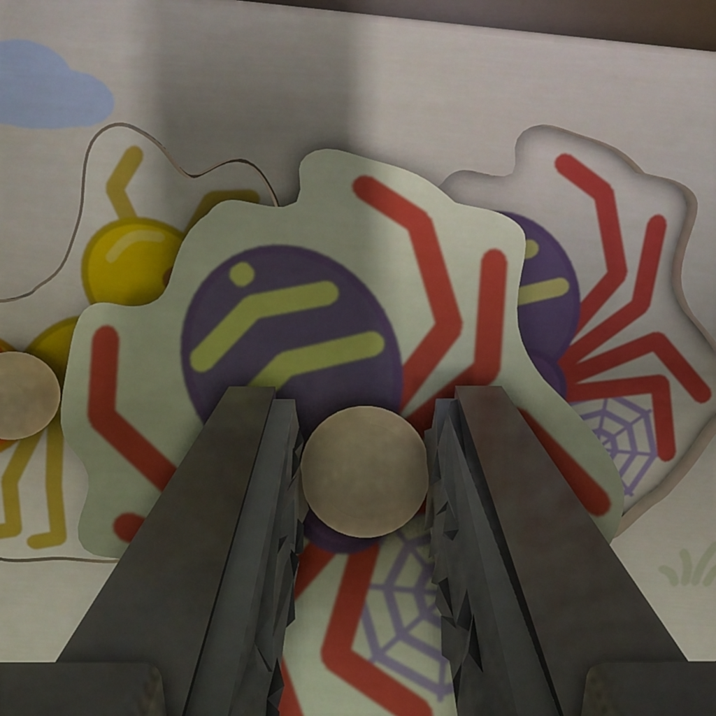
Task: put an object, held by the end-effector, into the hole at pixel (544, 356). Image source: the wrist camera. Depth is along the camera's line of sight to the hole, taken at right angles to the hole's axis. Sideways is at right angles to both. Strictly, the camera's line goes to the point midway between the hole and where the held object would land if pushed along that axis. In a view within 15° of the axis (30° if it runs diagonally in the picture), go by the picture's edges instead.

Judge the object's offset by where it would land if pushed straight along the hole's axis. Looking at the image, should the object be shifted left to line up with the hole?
No
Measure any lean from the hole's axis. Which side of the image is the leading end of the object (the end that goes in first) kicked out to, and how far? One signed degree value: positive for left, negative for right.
11°
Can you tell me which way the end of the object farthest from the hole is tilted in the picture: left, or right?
Right
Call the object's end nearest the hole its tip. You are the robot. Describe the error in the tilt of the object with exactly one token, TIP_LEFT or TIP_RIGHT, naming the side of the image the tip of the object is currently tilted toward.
TIP_LEFT
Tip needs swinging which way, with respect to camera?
Toward the camera.
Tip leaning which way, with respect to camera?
Away from the camera.
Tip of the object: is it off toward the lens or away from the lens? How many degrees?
Away from the lens, 21°
